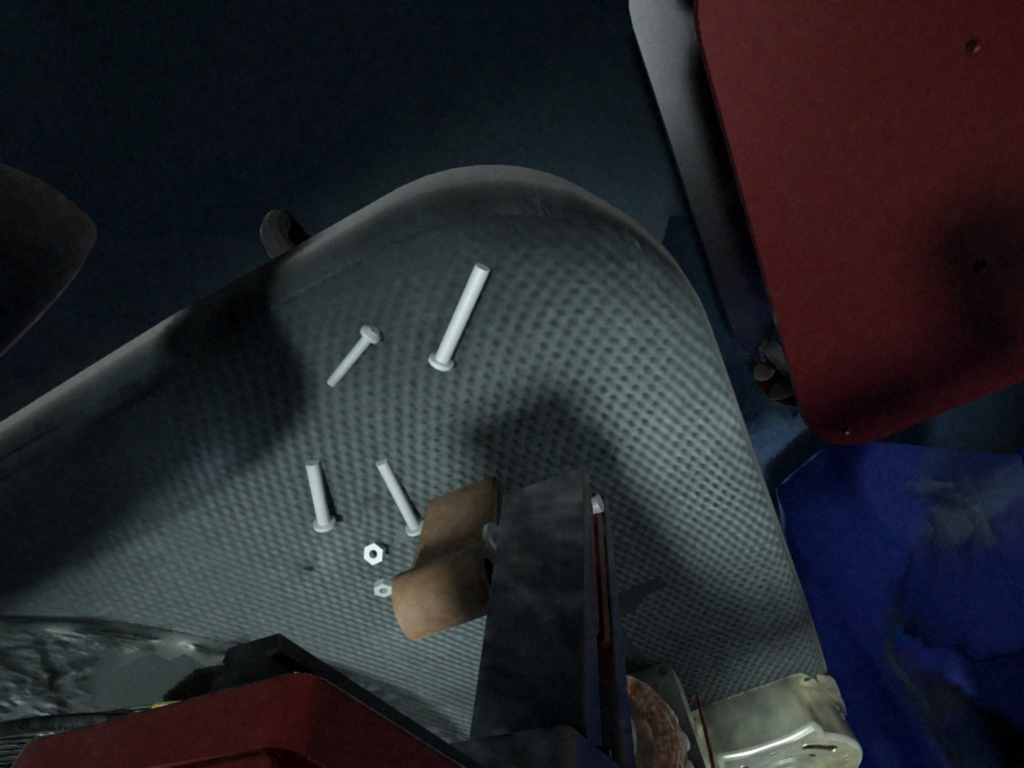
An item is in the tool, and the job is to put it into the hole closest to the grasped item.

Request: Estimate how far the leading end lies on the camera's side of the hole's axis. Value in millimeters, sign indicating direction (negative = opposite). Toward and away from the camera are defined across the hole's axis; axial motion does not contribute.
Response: +2.4
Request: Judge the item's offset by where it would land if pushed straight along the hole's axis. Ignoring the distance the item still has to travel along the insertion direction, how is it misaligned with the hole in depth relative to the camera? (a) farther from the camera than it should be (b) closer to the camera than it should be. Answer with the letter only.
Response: b
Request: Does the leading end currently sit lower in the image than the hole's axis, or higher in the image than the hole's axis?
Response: higher
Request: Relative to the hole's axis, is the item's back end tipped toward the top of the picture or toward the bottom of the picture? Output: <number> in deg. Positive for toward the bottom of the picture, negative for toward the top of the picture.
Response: +3
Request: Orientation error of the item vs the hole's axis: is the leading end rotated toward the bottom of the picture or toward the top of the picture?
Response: up
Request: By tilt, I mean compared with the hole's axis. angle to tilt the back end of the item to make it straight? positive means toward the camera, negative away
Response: -13°
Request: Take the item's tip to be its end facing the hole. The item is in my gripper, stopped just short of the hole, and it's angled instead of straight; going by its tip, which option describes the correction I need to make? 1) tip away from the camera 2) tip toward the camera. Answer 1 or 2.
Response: 2
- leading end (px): (487, 538)
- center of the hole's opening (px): (491, 575)
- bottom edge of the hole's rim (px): (497, 593)
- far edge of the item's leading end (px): (493, 536)
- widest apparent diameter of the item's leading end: 28 px
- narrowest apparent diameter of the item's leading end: 13 px
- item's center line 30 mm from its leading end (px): (583, 508)
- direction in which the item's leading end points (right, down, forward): [-0.86, 0.36, 0.37]
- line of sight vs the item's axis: 61°
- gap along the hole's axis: 2.8 mm
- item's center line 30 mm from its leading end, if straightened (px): (586, 501)
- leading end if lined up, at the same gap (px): (500, 572)
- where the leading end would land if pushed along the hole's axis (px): (478, 542)
